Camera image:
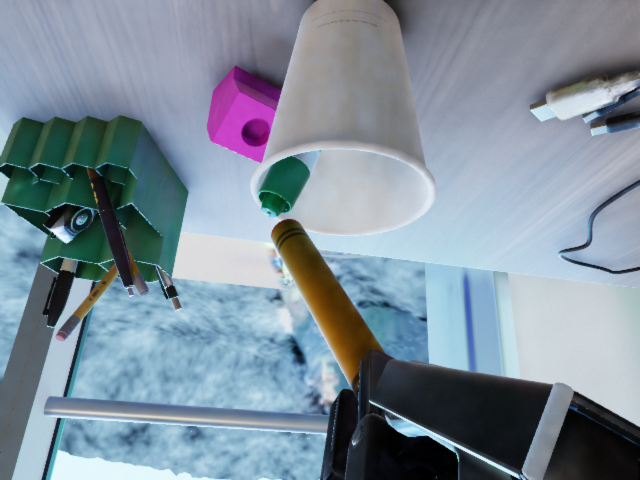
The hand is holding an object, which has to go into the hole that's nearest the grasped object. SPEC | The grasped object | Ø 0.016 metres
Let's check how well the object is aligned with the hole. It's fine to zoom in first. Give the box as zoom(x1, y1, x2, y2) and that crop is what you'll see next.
zoom(100, 70, 440, 410)
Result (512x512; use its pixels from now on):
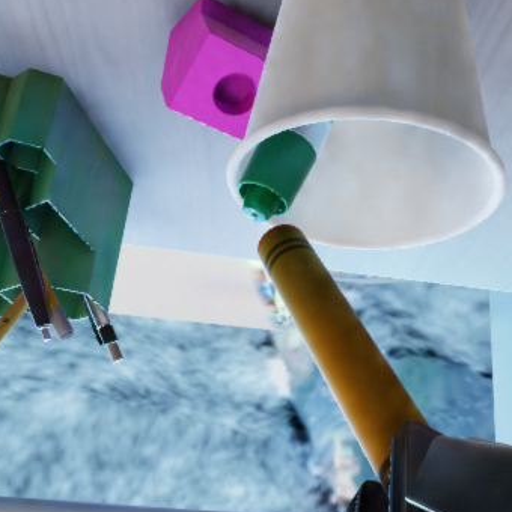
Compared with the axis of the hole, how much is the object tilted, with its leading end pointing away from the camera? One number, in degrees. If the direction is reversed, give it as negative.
2
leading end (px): (280, 244)
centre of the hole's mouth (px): (235, 94)
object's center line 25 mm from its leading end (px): (307, 290)
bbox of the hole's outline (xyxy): [212, 73, 258, 115]
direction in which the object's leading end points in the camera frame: [-0.37, -0.54, 0.76]
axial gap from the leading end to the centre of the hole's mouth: 101.8 mm
